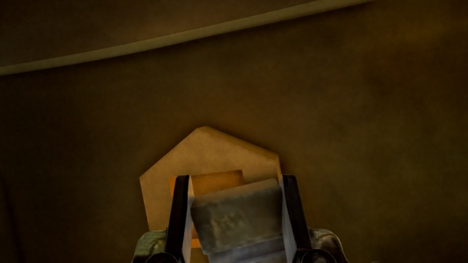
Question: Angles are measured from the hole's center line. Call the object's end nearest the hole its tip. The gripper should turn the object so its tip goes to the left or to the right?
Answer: So the tip goes to the right.
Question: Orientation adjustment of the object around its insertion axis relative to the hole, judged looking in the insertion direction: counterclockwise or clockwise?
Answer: clockwise
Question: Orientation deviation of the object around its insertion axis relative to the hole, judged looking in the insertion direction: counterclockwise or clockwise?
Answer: counterclockwise
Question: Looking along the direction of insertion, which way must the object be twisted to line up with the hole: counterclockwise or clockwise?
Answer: clockwise
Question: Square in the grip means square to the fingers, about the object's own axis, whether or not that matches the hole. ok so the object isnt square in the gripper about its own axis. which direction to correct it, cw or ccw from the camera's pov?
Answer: cw
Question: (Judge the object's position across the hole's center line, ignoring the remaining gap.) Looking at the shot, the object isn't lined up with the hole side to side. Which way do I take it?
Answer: Left
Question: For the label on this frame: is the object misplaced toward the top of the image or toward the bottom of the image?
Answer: Bottom
